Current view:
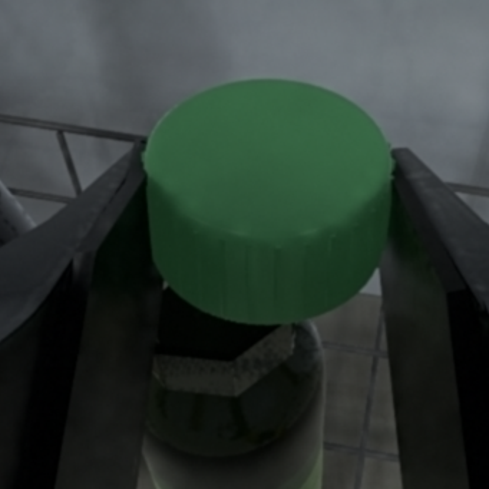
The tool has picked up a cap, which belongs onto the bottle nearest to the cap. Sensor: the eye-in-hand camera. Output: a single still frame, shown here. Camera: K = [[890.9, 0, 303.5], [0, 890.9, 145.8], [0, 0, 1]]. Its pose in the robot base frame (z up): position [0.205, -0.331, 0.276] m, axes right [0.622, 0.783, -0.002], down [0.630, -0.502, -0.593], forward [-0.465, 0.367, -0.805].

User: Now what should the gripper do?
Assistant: Swing the cap's rear end 4° left and 13° towards the camera, pivoting on its bottom. Shift the cap 10.0 mm left. Then guide it straight on.
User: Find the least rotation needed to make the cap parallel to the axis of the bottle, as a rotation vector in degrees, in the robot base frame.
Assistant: [10, 9, 0]
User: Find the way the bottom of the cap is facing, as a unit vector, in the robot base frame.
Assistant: [0.16, -0.17, -0.97]
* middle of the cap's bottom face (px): [267, 233]
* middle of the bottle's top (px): [210, 274]
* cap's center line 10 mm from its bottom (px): [268, 186]
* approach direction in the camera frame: [0.00, 0.59, 0.81]
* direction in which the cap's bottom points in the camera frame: [-0.03, 0.77, 0.64]
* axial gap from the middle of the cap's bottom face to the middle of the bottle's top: 9.8 mm
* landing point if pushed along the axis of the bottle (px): [269, 264]
